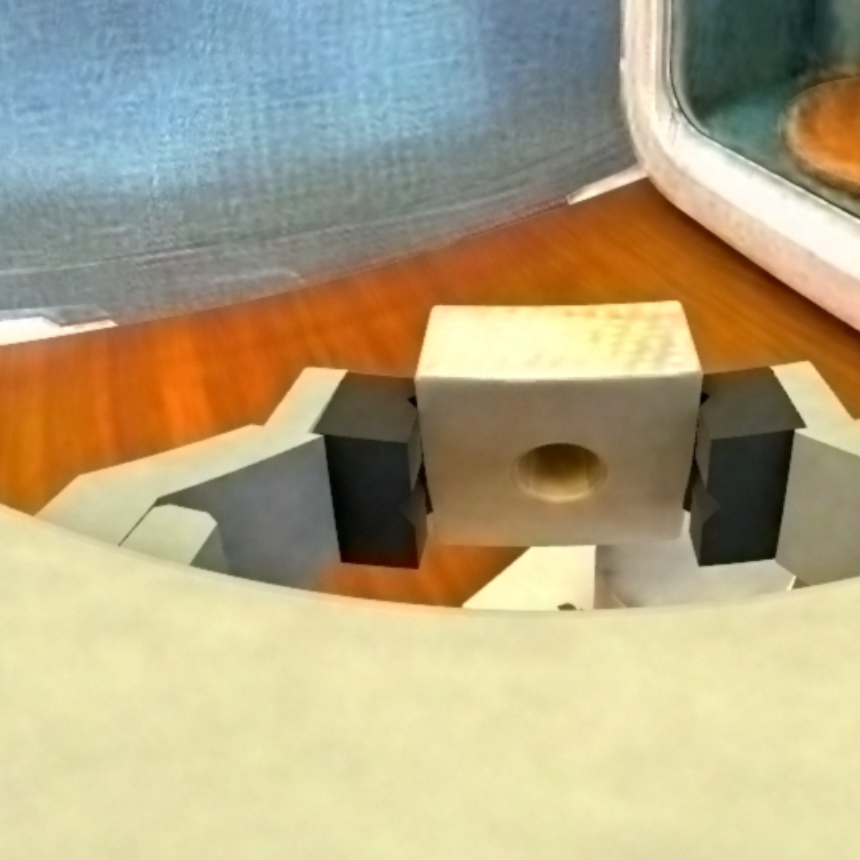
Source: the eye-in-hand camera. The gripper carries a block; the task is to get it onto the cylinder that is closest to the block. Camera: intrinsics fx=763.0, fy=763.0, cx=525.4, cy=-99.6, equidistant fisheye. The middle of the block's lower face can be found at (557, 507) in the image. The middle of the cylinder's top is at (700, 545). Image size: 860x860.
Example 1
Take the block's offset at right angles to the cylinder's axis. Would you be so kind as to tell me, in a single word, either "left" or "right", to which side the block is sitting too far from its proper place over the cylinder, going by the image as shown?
left
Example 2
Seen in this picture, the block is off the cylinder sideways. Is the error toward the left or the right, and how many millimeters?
Toward the left, 19.2 mm
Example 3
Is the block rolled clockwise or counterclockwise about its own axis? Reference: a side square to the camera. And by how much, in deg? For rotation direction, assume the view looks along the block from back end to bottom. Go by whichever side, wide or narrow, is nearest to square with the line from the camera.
counterclockwise, 1.1 deg
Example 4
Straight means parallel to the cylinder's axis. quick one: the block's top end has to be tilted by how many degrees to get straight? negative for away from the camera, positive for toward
+8.4°
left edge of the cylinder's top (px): (594, 542)
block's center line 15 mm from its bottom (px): (557, 428)
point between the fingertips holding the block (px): (558, 423)
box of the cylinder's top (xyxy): [595, 470, 802, 631]
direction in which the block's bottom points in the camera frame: [0.02, 1.00, 0.06]
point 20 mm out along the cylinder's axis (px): (715, 470)
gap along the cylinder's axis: 13.8 mm
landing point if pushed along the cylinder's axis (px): (559, 555)
